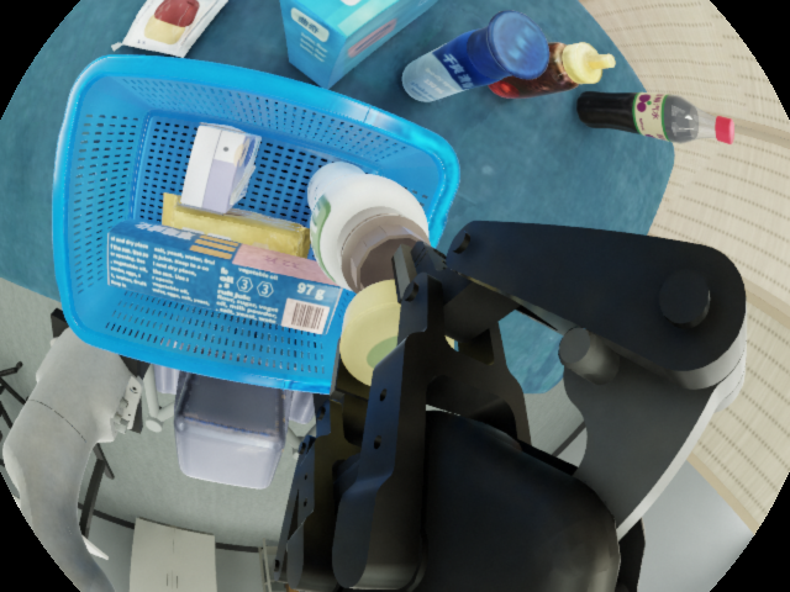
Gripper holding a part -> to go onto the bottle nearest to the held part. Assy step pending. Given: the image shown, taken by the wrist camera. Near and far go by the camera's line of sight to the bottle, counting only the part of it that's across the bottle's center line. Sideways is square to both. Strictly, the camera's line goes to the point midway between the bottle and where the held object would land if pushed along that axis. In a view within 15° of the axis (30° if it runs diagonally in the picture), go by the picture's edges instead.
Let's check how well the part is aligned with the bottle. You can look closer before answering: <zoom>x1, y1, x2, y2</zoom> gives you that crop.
<zoom>290, 150, 510, 370</zoom>
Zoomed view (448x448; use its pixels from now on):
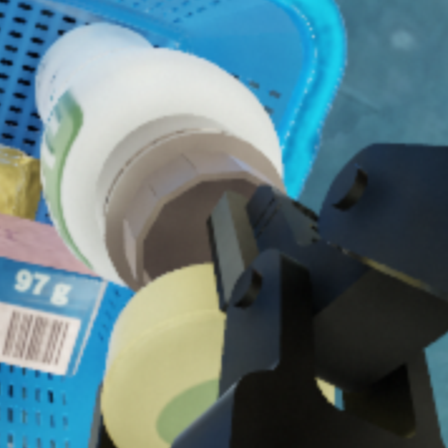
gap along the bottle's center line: 10.7 mm
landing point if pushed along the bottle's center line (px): (199, 325)
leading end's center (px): (213, 353)
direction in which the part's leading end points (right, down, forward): [-0.06, -0.50, 0.86]
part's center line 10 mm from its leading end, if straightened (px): (229, 383)
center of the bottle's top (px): (219, 254)
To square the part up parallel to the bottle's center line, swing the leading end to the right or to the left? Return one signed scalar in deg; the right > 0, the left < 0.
-12
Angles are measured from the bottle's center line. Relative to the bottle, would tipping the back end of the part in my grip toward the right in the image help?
Yes
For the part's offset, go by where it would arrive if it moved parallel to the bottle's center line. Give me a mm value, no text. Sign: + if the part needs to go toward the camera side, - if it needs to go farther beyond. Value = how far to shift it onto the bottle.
11.9
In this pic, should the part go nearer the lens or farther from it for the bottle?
Nearer
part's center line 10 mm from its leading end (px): (217, 385)
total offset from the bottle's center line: 16.2 mm
